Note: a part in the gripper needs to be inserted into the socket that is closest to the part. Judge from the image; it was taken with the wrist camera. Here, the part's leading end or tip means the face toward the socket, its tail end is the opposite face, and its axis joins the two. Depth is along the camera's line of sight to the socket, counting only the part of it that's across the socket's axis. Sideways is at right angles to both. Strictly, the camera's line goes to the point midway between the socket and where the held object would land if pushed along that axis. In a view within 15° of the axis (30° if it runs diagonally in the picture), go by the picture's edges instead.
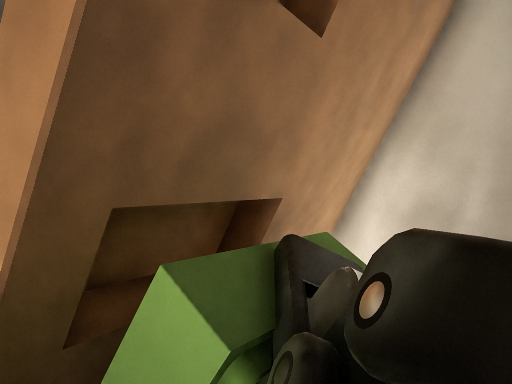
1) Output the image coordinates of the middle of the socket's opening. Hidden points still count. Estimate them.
(197, 256)
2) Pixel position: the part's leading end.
(237, 291)
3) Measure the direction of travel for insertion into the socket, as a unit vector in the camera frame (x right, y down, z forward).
[-0.75, -0.48, 0.46]
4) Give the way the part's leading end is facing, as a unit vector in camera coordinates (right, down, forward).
[-0.66, -0.58, 0.48]
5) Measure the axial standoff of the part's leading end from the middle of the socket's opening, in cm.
1.37 cm
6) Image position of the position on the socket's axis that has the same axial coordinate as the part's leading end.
(235, 287)
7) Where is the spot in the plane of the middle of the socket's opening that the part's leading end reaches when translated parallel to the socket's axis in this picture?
(199, 260)
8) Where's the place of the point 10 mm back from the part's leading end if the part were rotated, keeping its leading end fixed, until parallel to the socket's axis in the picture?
(267, 317)
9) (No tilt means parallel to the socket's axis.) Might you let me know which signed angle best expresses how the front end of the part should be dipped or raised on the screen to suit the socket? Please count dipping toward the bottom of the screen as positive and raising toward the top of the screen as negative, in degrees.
+8°
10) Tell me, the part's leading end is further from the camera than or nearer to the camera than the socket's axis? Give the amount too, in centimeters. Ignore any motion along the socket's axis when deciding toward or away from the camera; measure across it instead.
further, 0.24 cm
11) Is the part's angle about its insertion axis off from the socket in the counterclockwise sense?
Yes.
